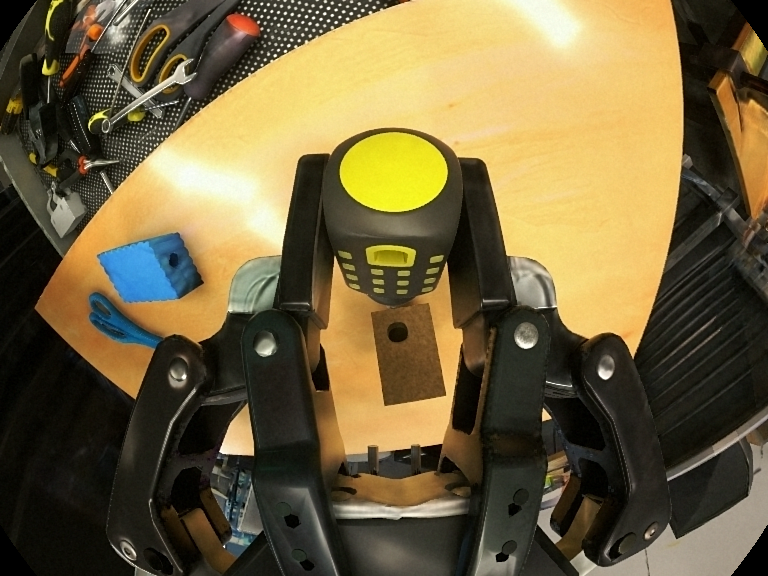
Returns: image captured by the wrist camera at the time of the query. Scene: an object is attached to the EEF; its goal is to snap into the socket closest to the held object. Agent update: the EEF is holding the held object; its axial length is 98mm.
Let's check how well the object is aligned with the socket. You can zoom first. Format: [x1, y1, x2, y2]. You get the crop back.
[330, 270, 430, 370]
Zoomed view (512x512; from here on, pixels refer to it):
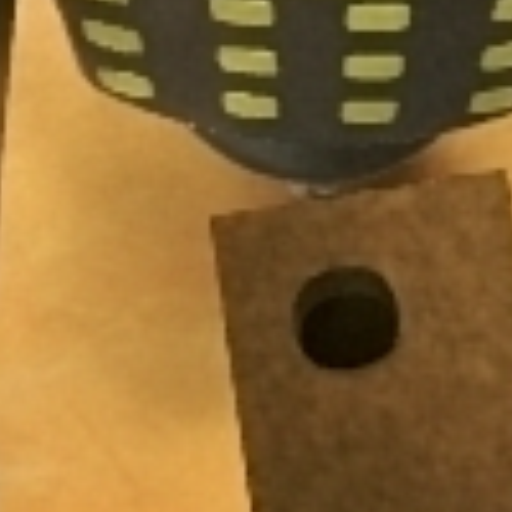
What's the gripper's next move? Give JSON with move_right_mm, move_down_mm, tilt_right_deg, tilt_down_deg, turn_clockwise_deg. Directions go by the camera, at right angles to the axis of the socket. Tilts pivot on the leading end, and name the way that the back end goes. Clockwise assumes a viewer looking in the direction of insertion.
{"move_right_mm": 2.2, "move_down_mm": 6.7, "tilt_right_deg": -4, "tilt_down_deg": -2, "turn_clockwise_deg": 0}
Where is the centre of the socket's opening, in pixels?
(346, 318)
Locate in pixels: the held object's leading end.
(313, 184)
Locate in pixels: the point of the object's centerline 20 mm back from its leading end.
(315, 116)
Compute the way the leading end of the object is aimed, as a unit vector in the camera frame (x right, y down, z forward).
[0.01, 0.33, 0.94]
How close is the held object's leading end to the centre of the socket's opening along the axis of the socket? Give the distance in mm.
Hard to tell from nearly end-on: roughly 13 to 32 mm. A look from the side would help.
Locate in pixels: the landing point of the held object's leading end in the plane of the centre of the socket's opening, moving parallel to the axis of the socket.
(325, 259)
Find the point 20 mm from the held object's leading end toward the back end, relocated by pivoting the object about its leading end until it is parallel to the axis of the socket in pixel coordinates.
(300, 110)
